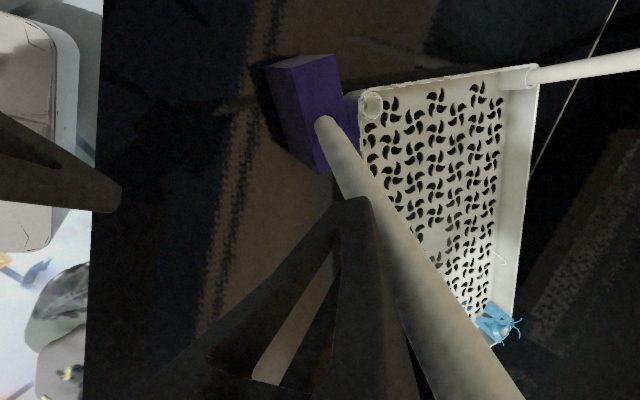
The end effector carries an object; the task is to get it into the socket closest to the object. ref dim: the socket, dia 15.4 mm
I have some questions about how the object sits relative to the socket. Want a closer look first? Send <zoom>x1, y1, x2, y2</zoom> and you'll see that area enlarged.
<zoom>260, 50, 380, 170</zoom>
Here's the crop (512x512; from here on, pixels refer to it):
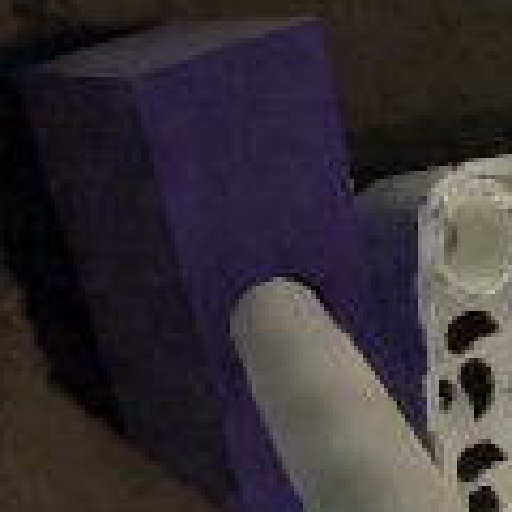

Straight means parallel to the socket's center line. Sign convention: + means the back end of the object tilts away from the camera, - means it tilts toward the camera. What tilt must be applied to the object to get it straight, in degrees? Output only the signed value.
+8

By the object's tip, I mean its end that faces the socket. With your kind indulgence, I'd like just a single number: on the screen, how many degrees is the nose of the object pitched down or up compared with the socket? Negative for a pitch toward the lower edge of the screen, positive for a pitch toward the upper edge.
+15°

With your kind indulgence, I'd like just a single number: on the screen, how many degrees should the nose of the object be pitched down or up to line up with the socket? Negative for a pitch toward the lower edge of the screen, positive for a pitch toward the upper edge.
-15°

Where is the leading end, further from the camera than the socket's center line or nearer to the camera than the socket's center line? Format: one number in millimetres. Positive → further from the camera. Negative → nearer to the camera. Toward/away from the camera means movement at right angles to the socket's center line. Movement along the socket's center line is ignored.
-8.2
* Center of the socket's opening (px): (285, 327)
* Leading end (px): (275, 322)
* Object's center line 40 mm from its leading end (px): (348, 452)
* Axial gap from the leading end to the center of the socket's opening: 12.2 mm
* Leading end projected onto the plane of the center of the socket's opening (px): (239, 307)
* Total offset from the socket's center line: 8.2 mm
